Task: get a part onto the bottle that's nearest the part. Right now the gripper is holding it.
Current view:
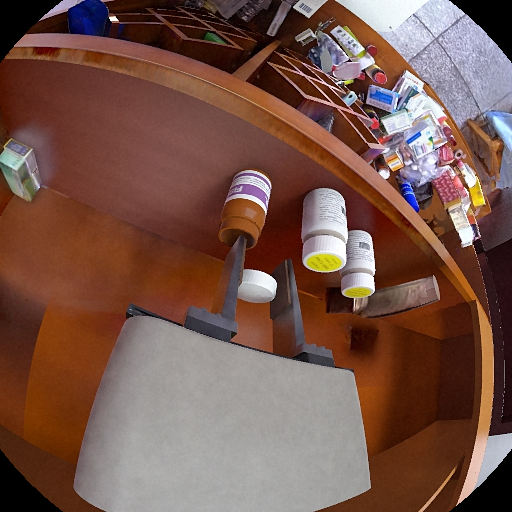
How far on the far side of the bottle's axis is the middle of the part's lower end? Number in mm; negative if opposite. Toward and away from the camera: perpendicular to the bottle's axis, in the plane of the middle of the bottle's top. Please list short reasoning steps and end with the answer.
Leading end at (254, 281), bottle at (237, 239)
Gap along the axis ≈ 25.1 mm
Pushed straight on, it lands at (259, 254)
Its miss has a component of 10.5 px to the far side
Scale that way ≈ 0.62 px/mm
Offset = 10.5 / 0.62 = 16.9 mm
Answer: 16.9

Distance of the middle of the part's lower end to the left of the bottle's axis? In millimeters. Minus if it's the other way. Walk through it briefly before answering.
Leading end at (254, 281), bottle at (237, 239)
Gap along the axis ≈ 25.1 mm
Pushed straight on, it lands at (259, 254)
Its miss has a component of 24.7 px right
Scale that way ≈ 1.22 px/mm
Offset = 24.7 / 1.22 = 20.2 mm
Answer: -20.2

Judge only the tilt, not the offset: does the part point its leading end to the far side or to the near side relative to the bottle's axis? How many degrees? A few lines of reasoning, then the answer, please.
If it were straight, the part would be seen about 68° from end-on
It's seen about 62° from end-on
Its rear end leans 68 - 62 = 6° to the near side, so its leading end points to the far side
Answer: Far side, 6 deg
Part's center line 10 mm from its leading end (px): (251, 292)
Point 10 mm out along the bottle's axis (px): (234, 250)
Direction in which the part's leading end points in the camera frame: [0.18, -0.81, 0.56]
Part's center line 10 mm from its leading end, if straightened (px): (251, 293)
